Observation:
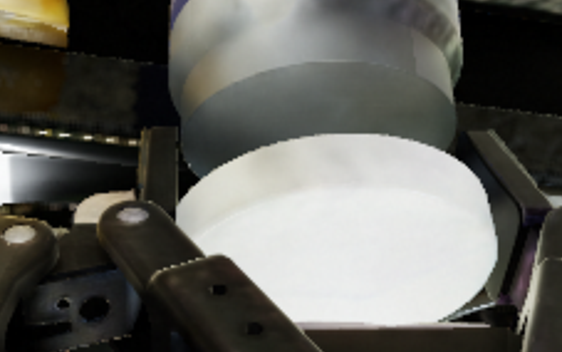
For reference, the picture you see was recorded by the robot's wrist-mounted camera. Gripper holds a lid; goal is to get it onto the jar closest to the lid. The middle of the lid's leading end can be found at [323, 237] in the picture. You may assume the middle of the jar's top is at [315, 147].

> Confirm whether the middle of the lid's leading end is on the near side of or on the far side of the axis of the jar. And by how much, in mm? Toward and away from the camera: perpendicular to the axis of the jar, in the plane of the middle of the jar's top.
Far side, 4.5 mm
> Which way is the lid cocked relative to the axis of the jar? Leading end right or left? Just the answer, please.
Left
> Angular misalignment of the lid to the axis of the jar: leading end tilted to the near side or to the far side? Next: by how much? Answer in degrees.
Far side, 9.5°
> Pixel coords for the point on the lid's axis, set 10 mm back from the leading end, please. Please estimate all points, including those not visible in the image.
[329, 279]
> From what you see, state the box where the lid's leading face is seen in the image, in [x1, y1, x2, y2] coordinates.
[167, 132, 486, 311]
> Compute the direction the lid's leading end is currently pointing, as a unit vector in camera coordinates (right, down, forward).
[-0.01, -0.84, 0.54]
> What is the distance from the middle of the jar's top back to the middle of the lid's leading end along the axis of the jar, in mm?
19.4 mm
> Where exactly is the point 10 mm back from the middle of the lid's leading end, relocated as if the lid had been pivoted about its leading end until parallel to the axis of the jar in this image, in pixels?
[326, 282]
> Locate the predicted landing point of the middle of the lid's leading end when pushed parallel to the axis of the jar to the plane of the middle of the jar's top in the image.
[318, 157]
